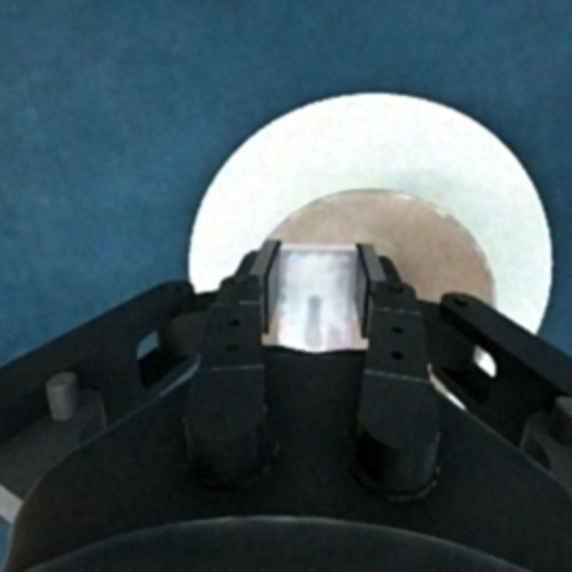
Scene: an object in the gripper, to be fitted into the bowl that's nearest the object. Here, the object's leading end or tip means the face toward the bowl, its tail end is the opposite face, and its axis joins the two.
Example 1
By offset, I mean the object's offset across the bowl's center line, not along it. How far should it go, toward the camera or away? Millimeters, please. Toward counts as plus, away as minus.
-11.4 mm
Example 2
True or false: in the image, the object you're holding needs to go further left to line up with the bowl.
False
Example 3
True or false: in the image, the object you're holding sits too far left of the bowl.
True
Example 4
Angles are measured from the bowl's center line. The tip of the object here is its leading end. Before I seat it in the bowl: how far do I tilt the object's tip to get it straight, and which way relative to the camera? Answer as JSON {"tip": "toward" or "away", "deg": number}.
{"tip": "toward", "deg": 5}
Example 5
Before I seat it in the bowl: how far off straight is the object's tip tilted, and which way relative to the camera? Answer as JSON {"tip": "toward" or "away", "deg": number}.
{"tip": "away", "deg": 5}
